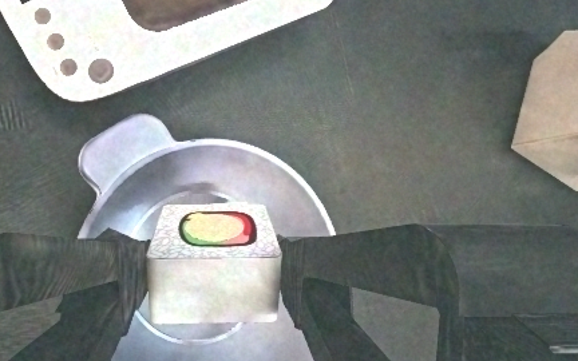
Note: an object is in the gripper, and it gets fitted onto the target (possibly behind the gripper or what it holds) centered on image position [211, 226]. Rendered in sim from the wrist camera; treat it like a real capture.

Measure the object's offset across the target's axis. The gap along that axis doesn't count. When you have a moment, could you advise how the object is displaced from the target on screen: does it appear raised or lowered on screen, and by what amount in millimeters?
Lowered, 2 mm
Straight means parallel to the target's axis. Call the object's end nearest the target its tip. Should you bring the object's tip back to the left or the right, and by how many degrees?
The left, 11°
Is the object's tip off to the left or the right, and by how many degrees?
The right, 11°
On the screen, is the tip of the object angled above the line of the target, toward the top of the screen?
Yes
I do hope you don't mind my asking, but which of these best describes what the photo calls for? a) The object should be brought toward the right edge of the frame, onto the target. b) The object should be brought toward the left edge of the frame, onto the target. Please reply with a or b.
a
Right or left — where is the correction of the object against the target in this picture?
Right
